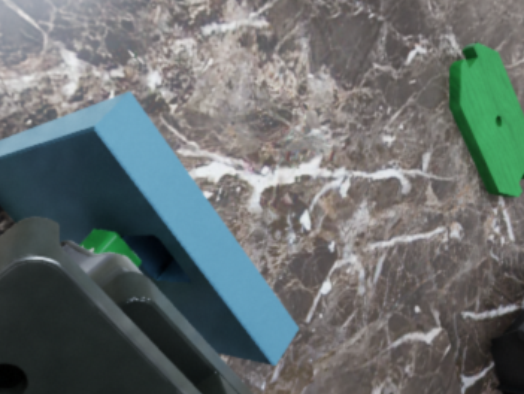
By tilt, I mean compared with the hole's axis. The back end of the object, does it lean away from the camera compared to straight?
Yes

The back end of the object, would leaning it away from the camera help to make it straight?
No

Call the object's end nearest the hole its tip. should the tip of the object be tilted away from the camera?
yes

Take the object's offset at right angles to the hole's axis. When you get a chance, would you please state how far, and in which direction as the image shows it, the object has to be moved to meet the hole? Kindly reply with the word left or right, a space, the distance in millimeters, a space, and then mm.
right 11.1 mm
